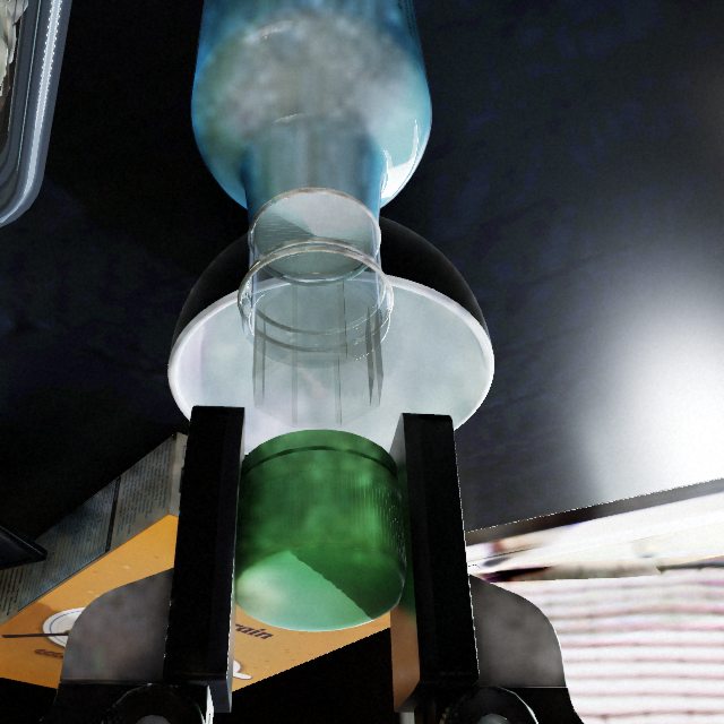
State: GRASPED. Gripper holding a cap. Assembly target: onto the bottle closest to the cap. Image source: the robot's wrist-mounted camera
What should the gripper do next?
Tilt the cap's rear end 8 deg farther from the camera, pivoting on its leading end. Shift the cap 9.4 mm closer to the camera. Then slide it straight on.

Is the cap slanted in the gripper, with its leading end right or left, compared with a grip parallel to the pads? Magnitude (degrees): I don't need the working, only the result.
0 deg
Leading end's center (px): [318, 481]
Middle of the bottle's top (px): [317, 392]
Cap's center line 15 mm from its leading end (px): [319, 568]
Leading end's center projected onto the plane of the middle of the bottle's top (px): [316, 426]
